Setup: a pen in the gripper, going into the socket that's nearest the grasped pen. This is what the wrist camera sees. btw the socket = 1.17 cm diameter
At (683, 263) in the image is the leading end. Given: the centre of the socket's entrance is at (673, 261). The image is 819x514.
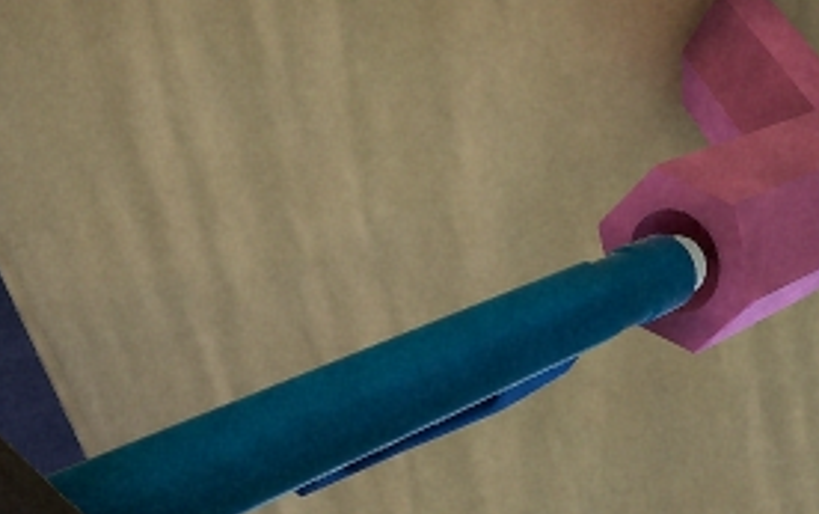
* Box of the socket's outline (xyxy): [628, 209, 719, 313]
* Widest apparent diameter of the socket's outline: 107 px
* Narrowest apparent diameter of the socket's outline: 87 px
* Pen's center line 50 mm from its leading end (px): (363, 401)
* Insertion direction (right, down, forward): [0.59, -0.27, 0.76]
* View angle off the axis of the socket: 35°
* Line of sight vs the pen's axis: 35°
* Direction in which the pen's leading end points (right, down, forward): [0.59, -0.27, 0.76]
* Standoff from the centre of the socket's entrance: 2.1 mm
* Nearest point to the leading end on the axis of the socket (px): (663, 266)
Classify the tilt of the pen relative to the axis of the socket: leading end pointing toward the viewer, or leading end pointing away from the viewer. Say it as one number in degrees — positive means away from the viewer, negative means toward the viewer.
0
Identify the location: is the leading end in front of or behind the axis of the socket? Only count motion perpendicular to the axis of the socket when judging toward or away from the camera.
In front
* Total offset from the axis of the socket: 2.7 mm
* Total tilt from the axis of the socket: 0°
